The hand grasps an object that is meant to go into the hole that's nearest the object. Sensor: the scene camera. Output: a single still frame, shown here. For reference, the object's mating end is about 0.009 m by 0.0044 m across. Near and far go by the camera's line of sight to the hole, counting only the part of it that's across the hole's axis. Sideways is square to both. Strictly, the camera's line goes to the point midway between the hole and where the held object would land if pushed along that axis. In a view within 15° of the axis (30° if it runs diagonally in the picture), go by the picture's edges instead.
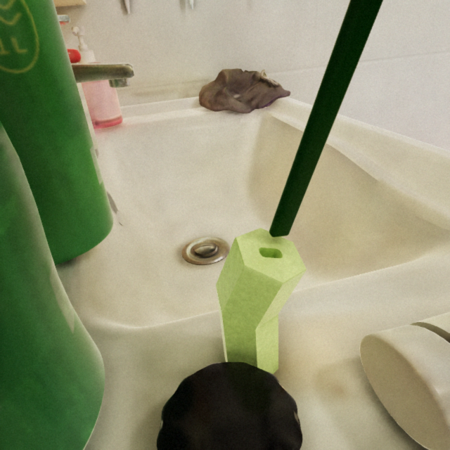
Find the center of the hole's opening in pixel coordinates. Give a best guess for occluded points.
(270, 252)
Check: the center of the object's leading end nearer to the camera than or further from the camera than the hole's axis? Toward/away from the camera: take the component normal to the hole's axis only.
Further
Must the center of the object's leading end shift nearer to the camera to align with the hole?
Yes
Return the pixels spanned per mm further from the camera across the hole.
1.5
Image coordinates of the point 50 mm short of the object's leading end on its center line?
(322, 118)
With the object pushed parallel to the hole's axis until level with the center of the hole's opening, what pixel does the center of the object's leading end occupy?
(275, 240)
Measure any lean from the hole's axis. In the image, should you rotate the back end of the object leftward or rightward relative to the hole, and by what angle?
Rightward, 5°
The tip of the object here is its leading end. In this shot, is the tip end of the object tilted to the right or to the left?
It's tilted to the right.
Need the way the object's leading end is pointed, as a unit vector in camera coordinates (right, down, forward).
[-0.20, 0.79, 0.58]
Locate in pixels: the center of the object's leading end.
(278, 234)
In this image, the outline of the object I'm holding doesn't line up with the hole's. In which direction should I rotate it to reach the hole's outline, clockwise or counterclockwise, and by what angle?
Clockwise, 11°.
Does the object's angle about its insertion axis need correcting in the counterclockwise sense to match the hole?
No.
